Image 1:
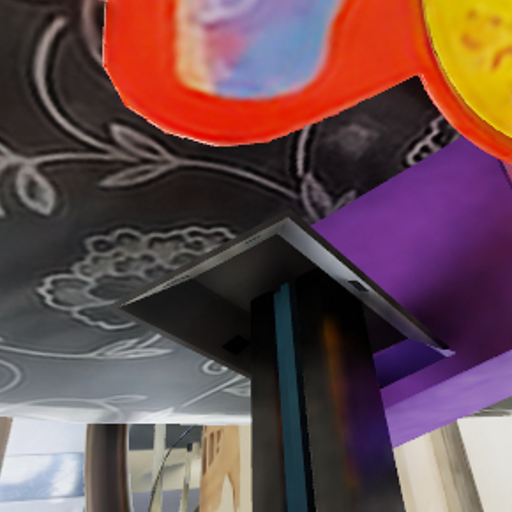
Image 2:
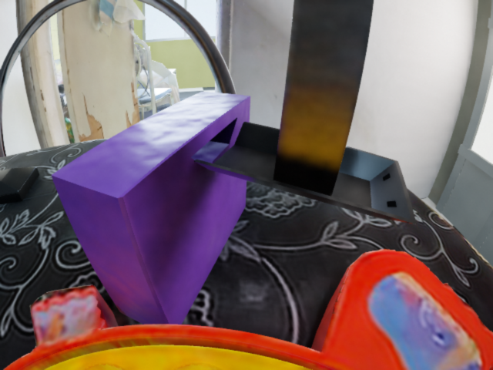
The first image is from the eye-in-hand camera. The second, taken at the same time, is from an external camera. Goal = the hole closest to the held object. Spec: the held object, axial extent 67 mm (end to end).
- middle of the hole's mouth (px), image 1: (382, 370)

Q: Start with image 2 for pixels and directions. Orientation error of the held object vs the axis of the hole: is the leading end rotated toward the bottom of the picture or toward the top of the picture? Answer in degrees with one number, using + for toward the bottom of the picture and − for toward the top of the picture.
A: -4

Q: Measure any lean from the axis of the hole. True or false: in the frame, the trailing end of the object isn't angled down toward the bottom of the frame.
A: False
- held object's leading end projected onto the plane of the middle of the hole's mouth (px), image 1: (379, 366)
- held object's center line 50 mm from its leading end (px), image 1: (253, 281)
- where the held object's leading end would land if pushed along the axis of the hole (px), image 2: (219, 147)

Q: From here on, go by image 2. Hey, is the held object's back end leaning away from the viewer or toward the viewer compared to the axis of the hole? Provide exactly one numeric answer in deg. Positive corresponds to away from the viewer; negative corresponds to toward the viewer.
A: -3

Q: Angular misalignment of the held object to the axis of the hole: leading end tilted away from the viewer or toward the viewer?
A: away
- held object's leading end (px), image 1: (376, 364)

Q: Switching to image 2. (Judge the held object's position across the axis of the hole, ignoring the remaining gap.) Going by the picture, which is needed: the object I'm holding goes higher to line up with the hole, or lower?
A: higher
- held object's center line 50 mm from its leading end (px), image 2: (357, 183)
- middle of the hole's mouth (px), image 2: (218, 144)
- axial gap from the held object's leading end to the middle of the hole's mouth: 1.6 mm
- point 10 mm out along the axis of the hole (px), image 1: (361, 359)
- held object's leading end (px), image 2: (223, 147)
